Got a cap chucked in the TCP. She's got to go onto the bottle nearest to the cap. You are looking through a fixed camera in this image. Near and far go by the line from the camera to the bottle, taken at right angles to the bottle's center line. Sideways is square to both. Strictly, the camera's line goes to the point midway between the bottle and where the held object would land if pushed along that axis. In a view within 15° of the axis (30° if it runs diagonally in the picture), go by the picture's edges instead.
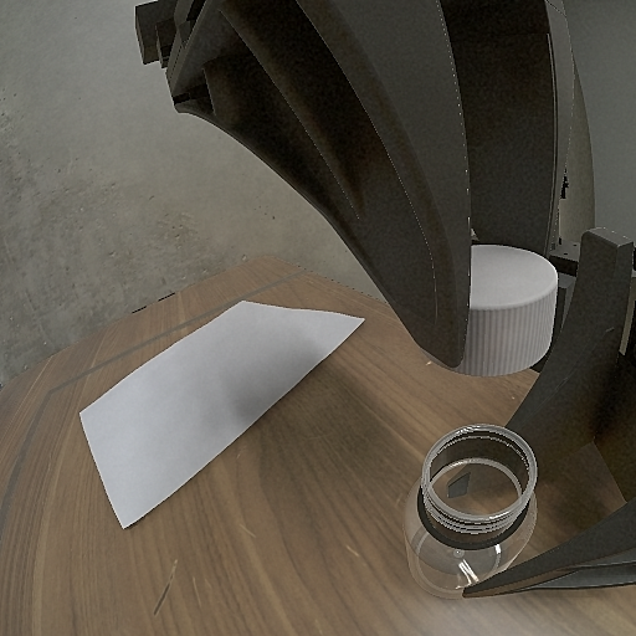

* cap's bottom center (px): (487, 331)
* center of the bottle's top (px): (481, 467)
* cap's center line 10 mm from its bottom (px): (487, 298)
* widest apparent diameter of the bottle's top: 116 px
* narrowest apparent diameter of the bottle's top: 97 px
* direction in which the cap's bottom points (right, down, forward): [0.25, 0.86, 0.45]
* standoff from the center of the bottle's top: 29.1 mm
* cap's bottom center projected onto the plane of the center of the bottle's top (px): (481, 408)

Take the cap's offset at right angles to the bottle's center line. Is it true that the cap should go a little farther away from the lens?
No

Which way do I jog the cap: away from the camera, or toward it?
toward

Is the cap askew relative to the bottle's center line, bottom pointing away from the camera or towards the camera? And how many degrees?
0.4 degrees away
